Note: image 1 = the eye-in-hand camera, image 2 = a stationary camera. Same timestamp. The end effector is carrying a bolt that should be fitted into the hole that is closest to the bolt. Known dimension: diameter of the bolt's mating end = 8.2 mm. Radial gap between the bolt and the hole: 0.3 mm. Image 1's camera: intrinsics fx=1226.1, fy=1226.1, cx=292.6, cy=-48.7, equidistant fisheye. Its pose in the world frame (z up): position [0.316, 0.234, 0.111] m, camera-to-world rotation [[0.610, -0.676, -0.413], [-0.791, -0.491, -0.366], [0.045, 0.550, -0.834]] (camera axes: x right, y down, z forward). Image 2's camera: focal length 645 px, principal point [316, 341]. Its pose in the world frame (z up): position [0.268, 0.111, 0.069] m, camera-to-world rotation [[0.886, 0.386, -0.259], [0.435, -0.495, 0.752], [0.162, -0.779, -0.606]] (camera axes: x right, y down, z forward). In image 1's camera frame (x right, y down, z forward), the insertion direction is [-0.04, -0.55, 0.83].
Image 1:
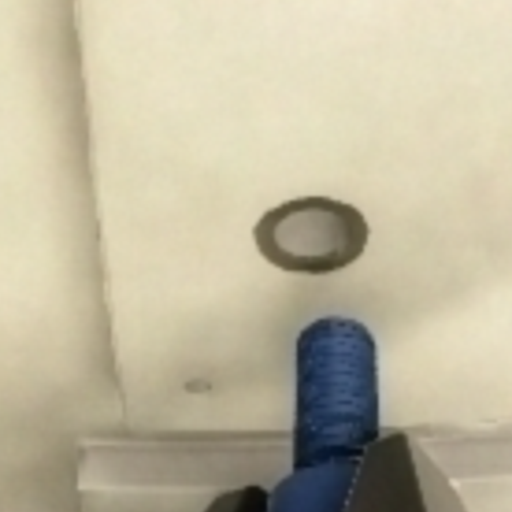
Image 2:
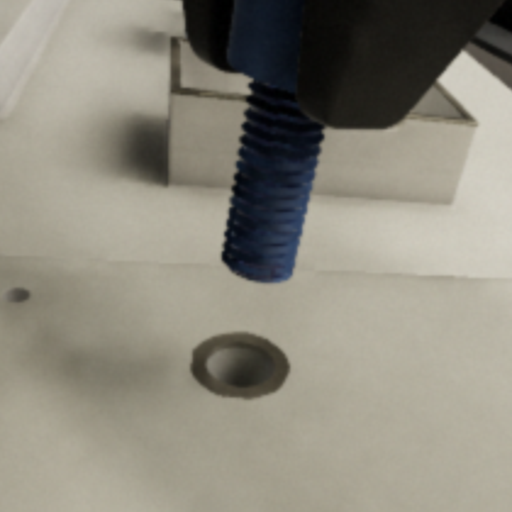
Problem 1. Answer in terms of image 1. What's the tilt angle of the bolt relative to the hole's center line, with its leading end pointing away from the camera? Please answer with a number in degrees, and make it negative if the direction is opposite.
5
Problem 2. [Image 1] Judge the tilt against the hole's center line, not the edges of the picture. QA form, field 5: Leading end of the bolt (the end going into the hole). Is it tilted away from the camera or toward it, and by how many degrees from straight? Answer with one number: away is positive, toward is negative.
5°
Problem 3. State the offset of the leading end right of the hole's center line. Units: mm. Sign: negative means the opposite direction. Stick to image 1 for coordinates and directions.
1.6
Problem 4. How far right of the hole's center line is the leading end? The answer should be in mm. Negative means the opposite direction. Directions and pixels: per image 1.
1.6
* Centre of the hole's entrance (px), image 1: [311, 236]
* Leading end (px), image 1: [336, 344]
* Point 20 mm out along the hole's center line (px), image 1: [322, 377]
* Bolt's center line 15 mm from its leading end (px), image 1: [337, 457]
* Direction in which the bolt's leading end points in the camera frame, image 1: [0.02, -0.49, 0.87]
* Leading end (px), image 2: [257, 265]
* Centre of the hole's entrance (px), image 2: [240, 363]
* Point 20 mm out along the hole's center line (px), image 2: [257, 224]
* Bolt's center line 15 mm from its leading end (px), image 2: [283, 132]
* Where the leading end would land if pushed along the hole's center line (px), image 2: [243, 372]
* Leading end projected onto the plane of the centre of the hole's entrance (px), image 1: [326, 234]
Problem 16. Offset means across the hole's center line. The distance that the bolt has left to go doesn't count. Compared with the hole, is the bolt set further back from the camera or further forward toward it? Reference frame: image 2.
Further forward
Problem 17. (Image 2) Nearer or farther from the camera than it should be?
nearer
